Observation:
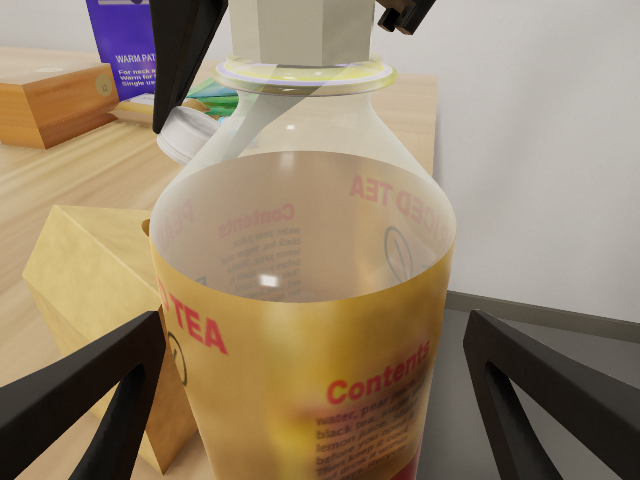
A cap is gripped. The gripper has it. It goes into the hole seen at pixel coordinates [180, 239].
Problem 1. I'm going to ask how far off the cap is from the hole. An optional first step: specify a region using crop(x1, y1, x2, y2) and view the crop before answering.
crop(30, 80, 250, 300)
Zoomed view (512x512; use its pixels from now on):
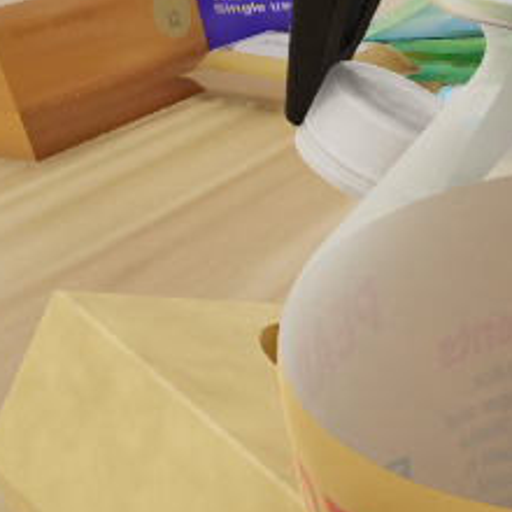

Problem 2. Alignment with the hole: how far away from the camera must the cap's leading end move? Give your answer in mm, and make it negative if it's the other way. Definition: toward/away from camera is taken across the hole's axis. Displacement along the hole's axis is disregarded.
-21.4

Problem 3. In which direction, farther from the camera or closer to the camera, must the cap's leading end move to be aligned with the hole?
Closer
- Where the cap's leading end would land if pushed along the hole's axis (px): [301, 306]

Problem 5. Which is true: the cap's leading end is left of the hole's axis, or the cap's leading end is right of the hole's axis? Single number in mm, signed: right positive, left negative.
-13.5

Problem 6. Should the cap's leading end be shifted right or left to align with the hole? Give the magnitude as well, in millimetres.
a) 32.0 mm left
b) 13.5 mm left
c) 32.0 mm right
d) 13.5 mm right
d
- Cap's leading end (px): [371, 171]
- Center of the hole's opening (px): [350, 371]
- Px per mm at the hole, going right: 5.6
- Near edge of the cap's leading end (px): [354, 198]
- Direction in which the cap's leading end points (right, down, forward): [-0.54, 0.74, 0.41]
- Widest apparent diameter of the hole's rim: 189 px
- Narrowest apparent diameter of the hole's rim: 66 px
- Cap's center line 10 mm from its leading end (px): [392, 128]
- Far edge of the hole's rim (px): [361, 343]

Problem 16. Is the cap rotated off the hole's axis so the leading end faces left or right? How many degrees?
1° right

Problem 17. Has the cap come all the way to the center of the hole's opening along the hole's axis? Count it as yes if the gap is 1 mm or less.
No
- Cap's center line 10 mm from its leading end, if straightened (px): [394, 126]

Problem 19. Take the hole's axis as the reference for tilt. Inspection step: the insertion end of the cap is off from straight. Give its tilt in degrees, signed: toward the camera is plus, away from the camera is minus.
-13°

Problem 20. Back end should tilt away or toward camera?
away
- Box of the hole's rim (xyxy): [259, 322, 432, 422]
